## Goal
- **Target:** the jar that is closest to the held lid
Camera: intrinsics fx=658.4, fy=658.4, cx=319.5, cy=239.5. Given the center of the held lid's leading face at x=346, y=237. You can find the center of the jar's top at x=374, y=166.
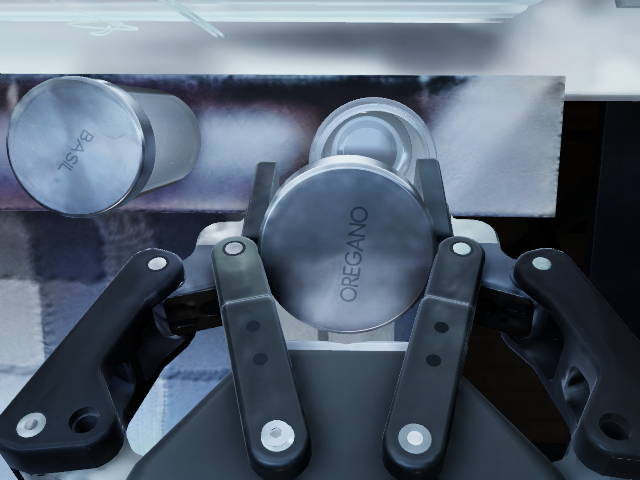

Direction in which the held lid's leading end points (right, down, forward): [0.03, -0.28, 0.96]
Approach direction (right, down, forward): [0.04, -0.19, 0.98]

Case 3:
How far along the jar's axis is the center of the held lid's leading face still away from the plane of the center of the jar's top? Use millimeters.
Can't tell exactly when looking along the axis: about 23 to 44 mm. A look from the side would settle it.
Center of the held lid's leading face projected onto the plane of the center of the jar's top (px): x=346, y=217

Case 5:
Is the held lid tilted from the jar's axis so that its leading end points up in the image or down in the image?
Up

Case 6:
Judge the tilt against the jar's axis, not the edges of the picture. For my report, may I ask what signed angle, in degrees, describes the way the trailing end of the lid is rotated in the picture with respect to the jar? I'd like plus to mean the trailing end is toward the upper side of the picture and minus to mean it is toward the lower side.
-5.1°

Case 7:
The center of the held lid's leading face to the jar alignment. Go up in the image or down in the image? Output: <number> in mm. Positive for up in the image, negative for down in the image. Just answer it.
16.3

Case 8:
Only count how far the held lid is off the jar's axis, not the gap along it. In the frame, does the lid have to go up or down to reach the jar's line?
It has to go up in the frame.
